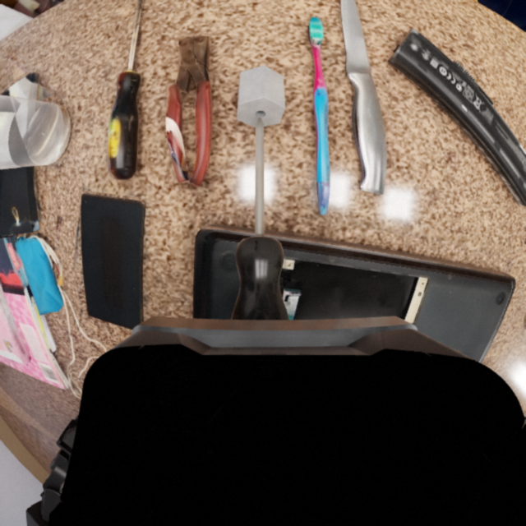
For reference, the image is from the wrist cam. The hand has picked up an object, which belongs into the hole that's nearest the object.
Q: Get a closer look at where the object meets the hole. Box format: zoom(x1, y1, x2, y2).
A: zoom(210, 80, 310, 180)
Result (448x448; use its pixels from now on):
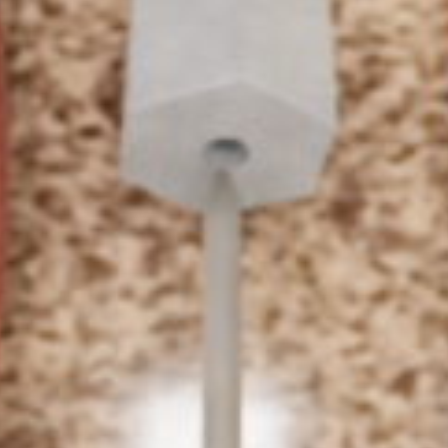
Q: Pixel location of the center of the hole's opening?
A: (225, 153)
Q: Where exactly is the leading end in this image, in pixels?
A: (222, 171)
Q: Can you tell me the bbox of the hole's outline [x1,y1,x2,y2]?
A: [200, 138, 249, 167]
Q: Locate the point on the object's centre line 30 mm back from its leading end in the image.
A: (222, 352)
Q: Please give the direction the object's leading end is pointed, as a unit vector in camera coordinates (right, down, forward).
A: [-0.01, -1.00, 0.10]
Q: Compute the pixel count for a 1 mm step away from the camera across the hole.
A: 4.4
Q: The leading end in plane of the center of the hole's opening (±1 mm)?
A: Yes
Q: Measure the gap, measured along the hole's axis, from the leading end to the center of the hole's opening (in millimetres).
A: 0.7 mm
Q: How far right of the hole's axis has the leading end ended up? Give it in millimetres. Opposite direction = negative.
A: -0.5
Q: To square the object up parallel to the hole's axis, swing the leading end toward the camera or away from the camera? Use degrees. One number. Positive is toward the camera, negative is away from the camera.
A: -1.5
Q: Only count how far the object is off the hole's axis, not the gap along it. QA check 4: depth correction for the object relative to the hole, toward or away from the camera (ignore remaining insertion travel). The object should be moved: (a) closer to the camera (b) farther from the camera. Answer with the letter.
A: a
